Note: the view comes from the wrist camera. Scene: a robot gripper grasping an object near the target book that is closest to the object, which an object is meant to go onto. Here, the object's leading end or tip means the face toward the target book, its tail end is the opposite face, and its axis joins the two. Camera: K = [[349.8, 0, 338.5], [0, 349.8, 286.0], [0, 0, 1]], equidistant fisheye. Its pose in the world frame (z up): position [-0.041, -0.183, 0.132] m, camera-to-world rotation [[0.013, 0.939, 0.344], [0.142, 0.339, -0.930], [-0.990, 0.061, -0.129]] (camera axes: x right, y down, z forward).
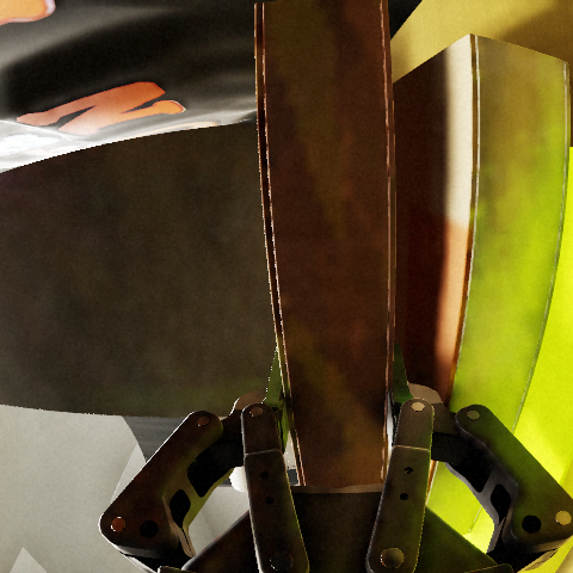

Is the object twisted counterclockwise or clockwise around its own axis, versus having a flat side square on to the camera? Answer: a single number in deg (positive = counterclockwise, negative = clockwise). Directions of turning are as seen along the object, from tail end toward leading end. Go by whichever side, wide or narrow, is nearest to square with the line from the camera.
-23

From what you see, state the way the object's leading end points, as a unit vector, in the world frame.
[-0.02, 0.07, -1.00]

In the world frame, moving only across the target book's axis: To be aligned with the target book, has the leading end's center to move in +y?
Yes

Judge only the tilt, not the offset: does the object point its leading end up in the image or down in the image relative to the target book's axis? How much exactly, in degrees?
0°

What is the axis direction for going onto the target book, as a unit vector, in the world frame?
[0.00, 0.00, -1.00]

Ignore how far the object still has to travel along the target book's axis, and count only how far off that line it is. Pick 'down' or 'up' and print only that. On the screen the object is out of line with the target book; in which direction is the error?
up

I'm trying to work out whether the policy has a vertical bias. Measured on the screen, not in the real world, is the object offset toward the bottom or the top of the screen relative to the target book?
Top

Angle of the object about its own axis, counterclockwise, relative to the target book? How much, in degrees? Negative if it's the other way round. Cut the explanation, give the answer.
+1

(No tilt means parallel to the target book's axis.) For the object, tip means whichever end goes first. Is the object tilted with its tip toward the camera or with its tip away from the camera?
It's tilted 4° with its tip toward the camera.

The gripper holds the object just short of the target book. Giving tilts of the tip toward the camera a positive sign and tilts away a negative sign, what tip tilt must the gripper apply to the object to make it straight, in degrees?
-4°

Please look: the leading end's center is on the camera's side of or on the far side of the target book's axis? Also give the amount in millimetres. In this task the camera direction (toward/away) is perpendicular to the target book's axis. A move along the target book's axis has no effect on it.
Hard to tell from this view: somewhere between 9.0 mm to the far side and 20.0 mm to the far side. A closer look or another angle would help.
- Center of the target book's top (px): (386, 306)
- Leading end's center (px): (361, 304)
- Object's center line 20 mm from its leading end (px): (328, 306)
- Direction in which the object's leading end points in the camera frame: [1.00, -0.06, 0.06]
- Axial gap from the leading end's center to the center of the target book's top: 11.8 mm
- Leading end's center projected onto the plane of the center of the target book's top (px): (381, 303)
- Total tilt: 4°
